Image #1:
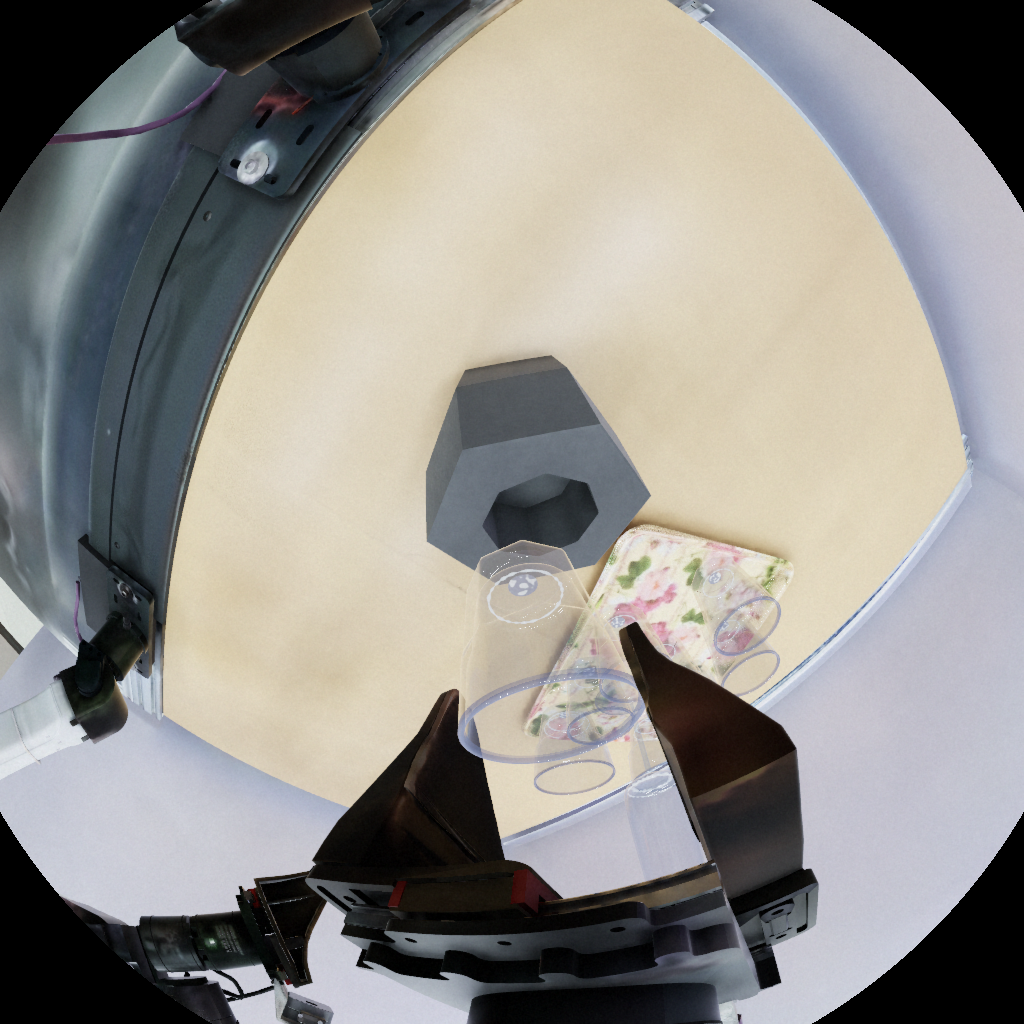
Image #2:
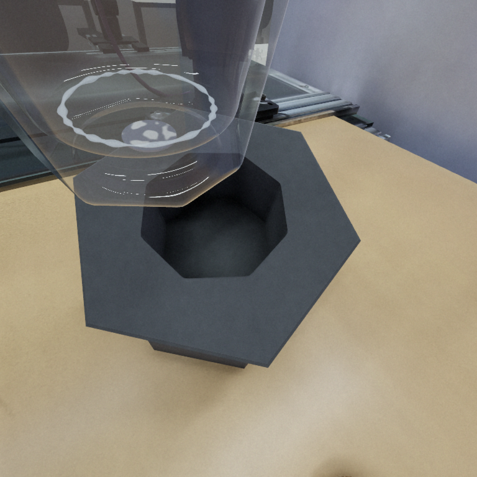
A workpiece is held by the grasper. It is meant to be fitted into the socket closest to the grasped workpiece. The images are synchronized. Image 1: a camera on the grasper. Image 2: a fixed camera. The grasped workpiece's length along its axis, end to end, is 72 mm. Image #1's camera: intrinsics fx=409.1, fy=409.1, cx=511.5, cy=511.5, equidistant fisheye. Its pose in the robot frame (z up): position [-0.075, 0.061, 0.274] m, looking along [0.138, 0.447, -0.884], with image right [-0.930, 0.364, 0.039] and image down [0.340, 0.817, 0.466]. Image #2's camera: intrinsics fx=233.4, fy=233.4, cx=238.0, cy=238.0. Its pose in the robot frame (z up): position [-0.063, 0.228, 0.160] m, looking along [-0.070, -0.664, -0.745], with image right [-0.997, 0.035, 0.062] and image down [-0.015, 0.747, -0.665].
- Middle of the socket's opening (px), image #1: [541, 519]
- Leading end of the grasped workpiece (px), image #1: [522, 581]
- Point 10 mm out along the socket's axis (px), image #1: [546, 534]
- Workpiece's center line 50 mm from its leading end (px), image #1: [543, 674]
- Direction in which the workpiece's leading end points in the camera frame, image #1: [-0.13, -0.55, 0.82]
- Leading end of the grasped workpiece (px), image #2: [151, 143]
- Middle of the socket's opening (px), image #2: [215, 208]
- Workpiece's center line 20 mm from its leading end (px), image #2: [132, 50]
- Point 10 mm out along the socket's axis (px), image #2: [214, 193]
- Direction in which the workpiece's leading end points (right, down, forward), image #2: [-0.12, 0.56, 0.82]
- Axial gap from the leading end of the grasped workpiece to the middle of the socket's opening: 31.7 mm
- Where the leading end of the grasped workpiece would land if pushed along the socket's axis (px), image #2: [173, 205]
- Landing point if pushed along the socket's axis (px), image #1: [510, 529]
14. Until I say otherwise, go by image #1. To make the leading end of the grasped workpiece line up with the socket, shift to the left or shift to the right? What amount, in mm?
Right, 16.0 mm
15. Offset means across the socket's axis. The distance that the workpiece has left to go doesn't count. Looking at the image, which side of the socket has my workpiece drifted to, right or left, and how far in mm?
Left, 16.0 mm
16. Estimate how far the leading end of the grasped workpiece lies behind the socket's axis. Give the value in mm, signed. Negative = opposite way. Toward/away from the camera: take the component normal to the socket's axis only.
+1.7
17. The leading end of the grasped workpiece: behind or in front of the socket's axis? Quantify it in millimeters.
Behind, 1.7 mm
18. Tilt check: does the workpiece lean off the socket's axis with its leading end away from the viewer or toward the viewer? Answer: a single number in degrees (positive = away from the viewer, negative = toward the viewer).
+12.2
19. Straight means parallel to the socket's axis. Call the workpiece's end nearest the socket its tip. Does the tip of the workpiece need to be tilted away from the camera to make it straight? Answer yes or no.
no
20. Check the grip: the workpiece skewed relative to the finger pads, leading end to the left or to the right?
Left
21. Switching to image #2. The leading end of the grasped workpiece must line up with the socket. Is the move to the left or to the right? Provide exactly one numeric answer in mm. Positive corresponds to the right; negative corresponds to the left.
+15.5
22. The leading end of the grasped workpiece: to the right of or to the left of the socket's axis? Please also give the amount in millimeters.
Left, 15.5 mm
